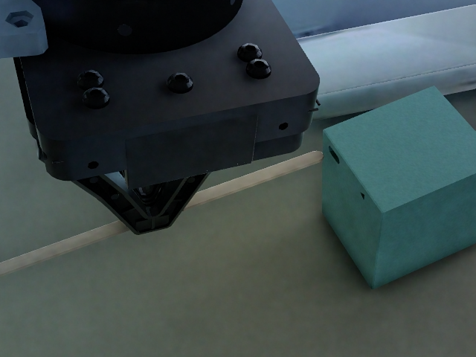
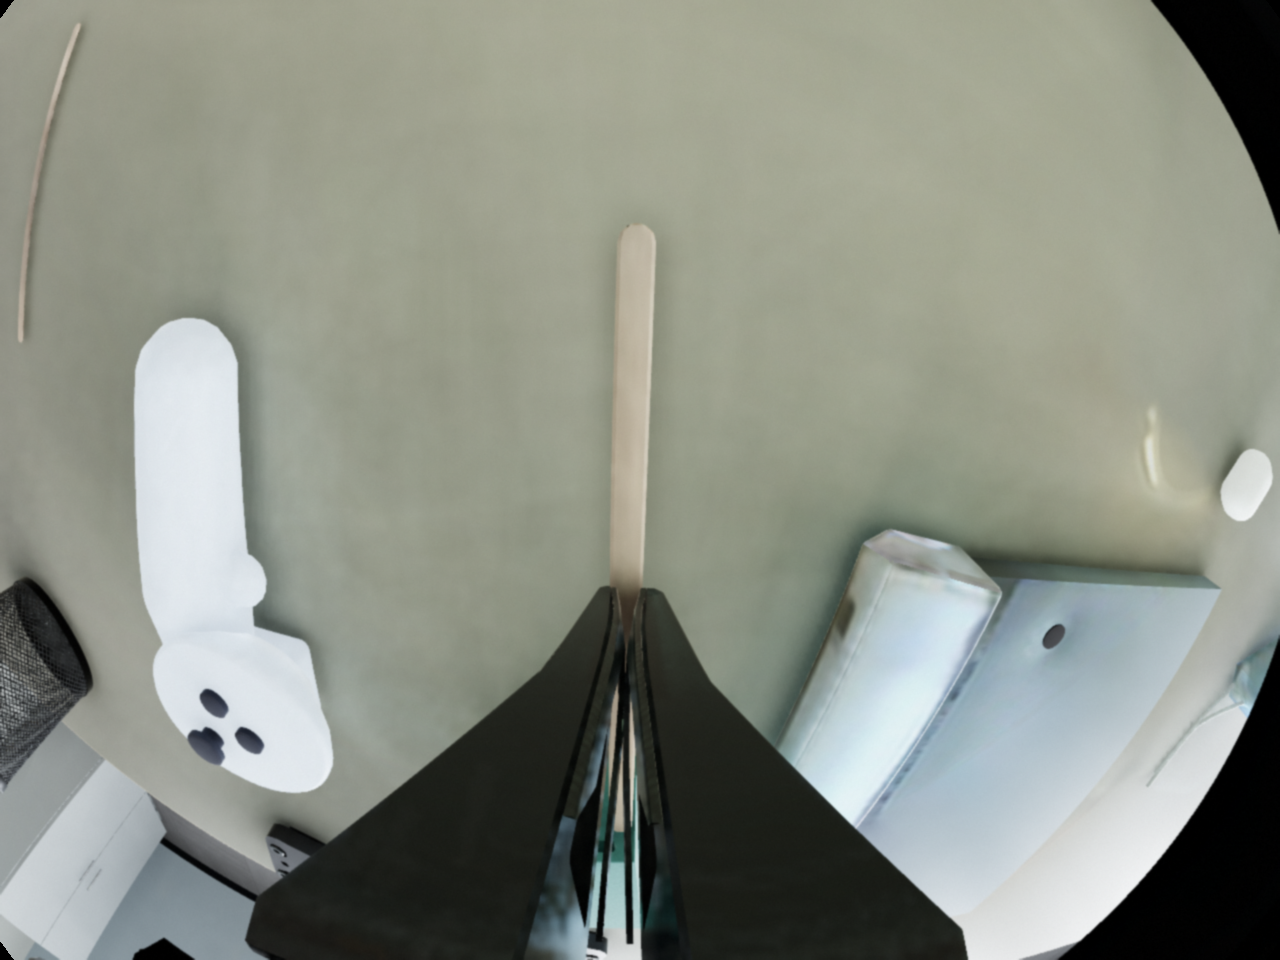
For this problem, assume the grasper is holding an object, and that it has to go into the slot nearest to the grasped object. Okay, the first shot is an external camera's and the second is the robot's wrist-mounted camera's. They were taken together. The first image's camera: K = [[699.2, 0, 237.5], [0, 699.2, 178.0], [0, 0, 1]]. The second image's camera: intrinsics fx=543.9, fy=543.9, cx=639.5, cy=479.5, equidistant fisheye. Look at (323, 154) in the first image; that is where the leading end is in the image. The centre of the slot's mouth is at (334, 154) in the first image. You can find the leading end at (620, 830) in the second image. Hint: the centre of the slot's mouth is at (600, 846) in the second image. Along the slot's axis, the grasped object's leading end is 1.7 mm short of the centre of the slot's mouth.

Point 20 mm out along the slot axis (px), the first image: (285, 174)
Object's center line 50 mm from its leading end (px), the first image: (199, 198)
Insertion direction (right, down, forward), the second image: [0.04, 0.94, 0.35]
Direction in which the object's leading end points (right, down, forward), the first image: [0.94, -0.33, 0.12]
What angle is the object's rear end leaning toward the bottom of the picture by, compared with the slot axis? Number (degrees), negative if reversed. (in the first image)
-2
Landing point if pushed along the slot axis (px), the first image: (327, 152)
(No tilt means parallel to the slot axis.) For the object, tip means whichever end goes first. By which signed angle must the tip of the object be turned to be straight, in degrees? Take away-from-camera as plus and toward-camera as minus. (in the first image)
+4°
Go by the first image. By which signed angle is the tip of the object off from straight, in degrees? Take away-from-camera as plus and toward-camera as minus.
-4°
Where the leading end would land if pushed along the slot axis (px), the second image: (620, 834)
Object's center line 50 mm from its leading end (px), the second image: (623, 697)
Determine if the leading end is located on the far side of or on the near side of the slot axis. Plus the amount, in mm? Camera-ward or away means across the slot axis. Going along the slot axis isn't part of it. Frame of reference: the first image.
Far side, 6.4 mm
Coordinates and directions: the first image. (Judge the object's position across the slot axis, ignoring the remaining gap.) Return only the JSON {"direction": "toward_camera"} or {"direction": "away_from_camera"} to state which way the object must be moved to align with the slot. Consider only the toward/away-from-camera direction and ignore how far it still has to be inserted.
{"direction": "toward_camera"}
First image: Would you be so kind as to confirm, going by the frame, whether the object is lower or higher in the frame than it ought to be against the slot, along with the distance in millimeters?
Higher, 1.7 mm
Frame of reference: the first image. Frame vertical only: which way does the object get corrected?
Toward the bottom
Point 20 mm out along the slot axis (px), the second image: (593, 805)
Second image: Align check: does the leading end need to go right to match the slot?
No
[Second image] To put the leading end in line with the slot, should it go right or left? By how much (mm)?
Left, 5.8 mm
